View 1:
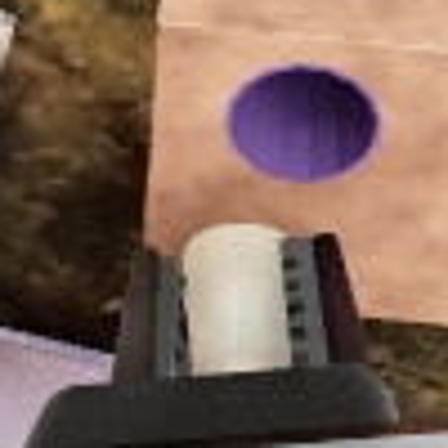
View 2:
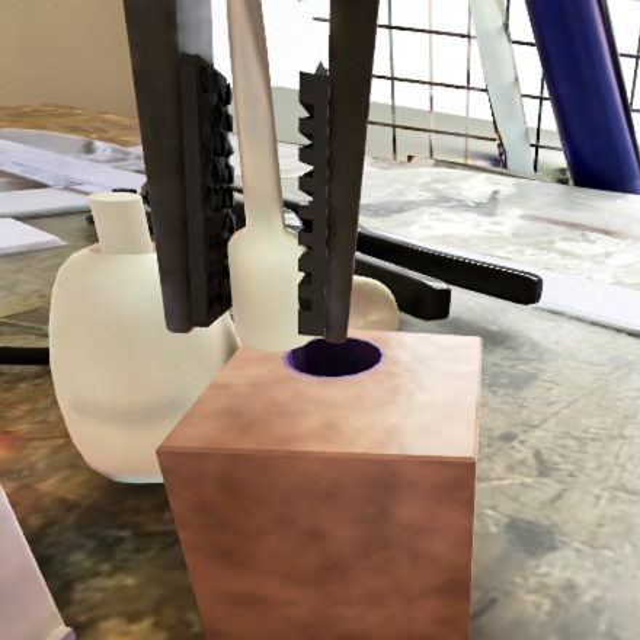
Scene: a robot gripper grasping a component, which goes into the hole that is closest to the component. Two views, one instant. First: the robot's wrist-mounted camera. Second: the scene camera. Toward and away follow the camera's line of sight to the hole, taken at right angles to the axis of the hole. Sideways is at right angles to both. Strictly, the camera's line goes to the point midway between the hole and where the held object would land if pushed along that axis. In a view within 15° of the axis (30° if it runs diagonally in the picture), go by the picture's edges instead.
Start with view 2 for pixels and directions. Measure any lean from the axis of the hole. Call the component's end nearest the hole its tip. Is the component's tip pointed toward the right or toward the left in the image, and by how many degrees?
Toward the left, 2°

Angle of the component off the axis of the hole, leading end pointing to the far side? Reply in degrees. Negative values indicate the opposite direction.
15

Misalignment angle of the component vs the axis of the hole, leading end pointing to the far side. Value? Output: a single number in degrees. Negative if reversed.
15

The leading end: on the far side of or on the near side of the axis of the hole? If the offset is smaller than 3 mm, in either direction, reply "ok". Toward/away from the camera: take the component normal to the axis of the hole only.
Near side

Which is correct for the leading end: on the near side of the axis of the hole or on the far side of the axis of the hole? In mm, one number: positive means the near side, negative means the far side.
9.5
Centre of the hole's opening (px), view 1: (303, 124)
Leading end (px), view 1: (238, 250)
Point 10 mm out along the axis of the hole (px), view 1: (303, 181)
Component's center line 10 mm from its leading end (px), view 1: (242, 327)
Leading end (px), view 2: (276, 327)
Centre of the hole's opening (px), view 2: (335, 355)
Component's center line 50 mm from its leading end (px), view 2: (247, 29)
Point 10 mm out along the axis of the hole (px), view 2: (331, 312)
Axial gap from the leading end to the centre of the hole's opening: 11.4 mm
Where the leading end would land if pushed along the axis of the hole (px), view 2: (284, 380)
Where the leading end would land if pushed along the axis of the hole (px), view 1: (241, 184)

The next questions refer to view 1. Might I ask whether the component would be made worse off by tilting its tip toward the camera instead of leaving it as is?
Yes
